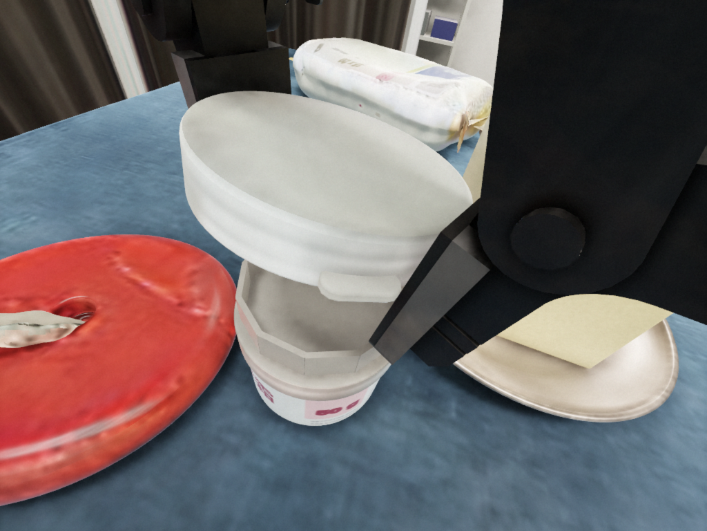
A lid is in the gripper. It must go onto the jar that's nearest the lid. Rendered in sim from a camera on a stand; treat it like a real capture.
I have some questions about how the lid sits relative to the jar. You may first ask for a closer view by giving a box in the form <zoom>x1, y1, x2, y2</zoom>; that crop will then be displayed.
<zoom>110, 140, 490, 520</zoom>
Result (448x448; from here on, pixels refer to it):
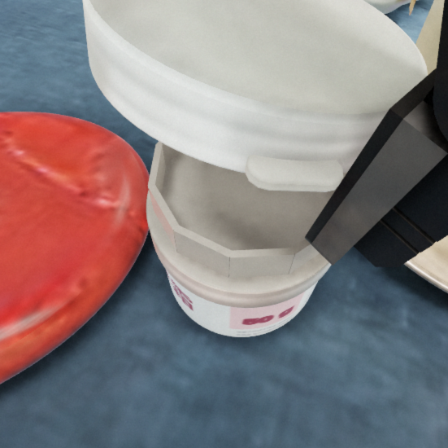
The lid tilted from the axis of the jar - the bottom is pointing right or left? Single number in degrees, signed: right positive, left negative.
-8
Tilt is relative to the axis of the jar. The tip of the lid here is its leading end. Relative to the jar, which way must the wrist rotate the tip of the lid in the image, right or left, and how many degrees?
Right, 8 degrees
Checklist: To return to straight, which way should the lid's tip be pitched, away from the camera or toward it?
The tip should be pitched 3° away from the camera.
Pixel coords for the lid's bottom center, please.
(259, 66)
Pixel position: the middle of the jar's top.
(255, 163)
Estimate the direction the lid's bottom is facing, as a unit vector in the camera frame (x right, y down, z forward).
[-0.28, 0.71, 0.65]
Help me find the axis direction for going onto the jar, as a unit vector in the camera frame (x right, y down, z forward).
[-0.14, 0.69, 0.71]
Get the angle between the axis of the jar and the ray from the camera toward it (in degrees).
42 degrees
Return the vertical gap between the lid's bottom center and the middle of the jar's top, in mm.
25 mm
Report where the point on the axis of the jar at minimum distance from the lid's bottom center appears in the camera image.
(266, 68)
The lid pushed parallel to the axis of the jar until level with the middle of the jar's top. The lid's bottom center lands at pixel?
(250, 161)
